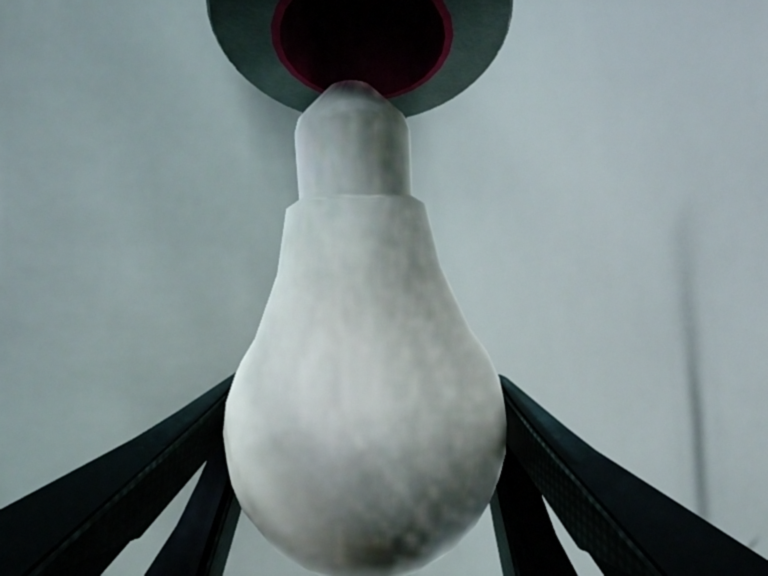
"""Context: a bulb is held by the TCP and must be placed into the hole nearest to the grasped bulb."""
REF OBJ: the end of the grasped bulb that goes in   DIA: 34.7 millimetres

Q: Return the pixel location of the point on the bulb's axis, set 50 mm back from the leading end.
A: (362, 309)
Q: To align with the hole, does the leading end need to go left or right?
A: Right
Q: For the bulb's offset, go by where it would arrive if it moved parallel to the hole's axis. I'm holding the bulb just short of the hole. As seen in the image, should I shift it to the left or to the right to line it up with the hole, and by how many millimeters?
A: To the right, 3.1 mm
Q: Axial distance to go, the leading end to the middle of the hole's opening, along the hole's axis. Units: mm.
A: 8.5 mm
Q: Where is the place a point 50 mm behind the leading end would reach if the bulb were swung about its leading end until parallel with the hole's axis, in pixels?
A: (356, 313)
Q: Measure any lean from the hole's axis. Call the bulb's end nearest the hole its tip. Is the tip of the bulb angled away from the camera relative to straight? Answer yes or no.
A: no
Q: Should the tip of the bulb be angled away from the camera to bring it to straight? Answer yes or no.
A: yes
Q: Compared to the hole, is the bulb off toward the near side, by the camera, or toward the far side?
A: Toward the far side, 1.8 mm.
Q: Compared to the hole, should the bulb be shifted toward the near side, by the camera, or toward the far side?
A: Toward the near side, 1.8 mm.
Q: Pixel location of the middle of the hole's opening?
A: (363, 48)
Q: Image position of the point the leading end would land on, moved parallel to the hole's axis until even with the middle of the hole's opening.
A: (349, 54)
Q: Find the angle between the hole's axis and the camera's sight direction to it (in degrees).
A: 52°
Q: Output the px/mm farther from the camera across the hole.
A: 3.4
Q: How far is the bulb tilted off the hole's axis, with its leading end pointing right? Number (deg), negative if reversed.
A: -1
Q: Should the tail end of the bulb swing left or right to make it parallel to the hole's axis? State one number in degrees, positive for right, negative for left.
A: -1
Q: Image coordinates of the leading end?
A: (350, 90)
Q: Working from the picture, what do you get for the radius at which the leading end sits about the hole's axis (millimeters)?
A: 3.6 mm
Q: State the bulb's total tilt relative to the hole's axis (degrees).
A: 11°
